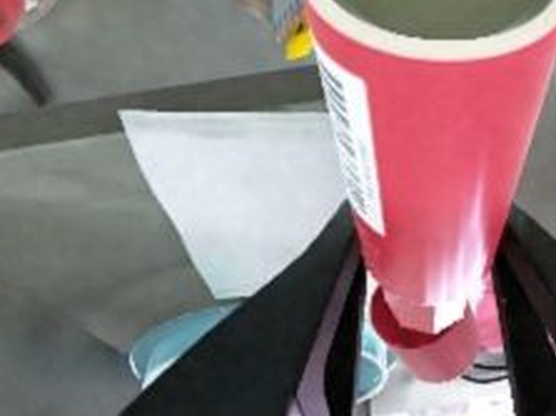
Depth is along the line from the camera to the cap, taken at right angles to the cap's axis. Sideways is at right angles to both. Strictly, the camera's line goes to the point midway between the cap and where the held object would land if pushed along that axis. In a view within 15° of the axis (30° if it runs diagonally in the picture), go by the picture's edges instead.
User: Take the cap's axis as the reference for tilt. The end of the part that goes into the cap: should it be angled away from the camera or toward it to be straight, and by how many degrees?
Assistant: Toward the camera, 14.1°
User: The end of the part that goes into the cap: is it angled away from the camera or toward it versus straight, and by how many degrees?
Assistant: Away from the camera, 14.1°
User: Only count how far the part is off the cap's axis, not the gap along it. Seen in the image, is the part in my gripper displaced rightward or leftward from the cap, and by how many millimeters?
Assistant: Rightward, 4.8 mm
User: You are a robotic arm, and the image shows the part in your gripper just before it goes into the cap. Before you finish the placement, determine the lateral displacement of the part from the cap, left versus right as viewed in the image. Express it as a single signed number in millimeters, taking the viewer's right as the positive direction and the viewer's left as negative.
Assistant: +4.8 mm
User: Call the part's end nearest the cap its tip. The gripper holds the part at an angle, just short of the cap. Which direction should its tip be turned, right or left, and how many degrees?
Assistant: Right, 10.2 degrees
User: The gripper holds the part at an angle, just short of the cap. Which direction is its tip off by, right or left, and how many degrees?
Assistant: Left, 10.2 degrees
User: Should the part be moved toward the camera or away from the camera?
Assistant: away from the camera
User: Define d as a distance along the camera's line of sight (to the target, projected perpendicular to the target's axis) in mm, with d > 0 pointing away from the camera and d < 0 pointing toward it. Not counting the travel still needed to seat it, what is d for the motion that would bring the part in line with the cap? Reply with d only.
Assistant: 2.8
